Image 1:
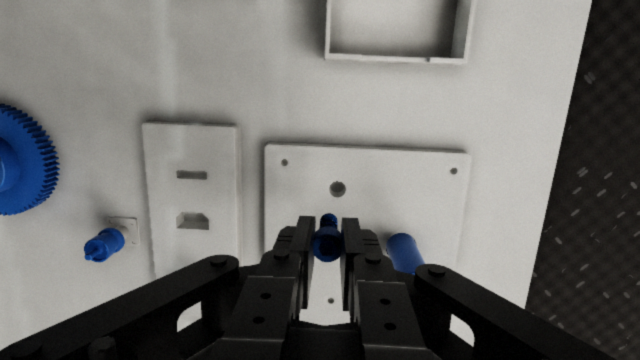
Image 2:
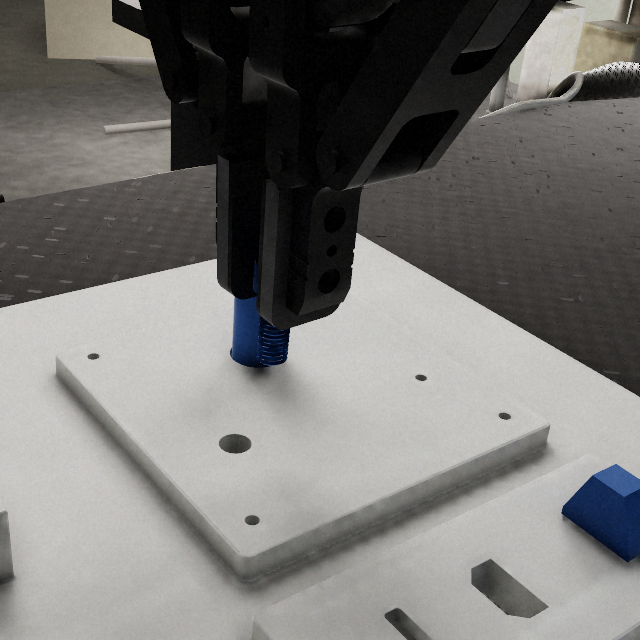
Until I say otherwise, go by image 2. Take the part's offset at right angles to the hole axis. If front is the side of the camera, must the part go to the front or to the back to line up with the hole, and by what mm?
To the front, 1 mm.
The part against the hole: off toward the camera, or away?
away
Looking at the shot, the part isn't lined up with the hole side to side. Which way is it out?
Right
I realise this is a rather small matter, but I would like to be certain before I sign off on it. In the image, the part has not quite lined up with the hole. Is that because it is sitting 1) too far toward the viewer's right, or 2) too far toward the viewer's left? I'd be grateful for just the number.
1
